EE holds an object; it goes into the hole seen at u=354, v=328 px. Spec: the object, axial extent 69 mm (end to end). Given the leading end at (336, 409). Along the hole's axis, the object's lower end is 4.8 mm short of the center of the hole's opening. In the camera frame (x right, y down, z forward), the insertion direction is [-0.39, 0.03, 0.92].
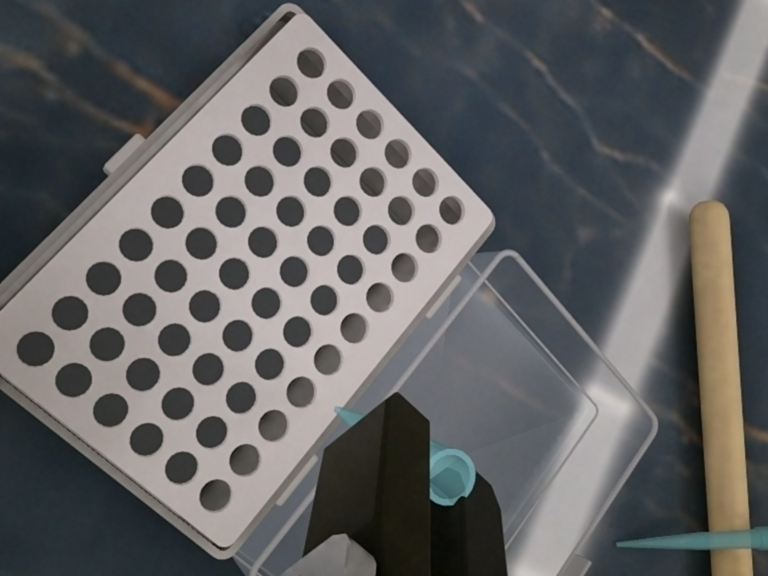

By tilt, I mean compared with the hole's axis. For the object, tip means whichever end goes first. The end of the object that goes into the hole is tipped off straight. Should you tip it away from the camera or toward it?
toward
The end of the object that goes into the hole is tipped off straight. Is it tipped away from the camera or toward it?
away
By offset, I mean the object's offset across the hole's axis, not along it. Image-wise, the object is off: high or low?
Low
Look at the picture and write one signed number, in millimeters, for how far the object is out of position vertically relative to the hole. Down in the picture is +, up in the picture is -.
+21 mm
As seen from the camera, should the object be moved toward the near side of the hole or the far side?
far
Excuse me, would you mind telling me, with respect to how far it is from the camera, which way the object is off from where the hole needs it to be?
Too near the camera
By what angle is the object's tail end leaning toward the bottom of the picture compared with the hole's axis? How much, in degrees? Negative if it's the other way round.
3
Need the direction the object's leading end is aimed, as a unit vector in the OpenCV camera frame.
[-0.32, -0.02, 0.95]
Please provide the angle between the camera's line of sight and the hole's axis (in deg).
21 deg
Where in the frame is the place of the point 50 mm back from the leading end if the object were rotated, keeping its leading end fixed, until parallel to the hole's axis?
(426, 437)
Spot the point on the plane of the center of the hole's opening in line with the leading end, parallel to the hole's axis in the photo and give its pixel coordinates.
(330, 407)
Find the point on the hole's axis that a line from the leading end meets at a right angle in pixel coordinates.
(361, 328)
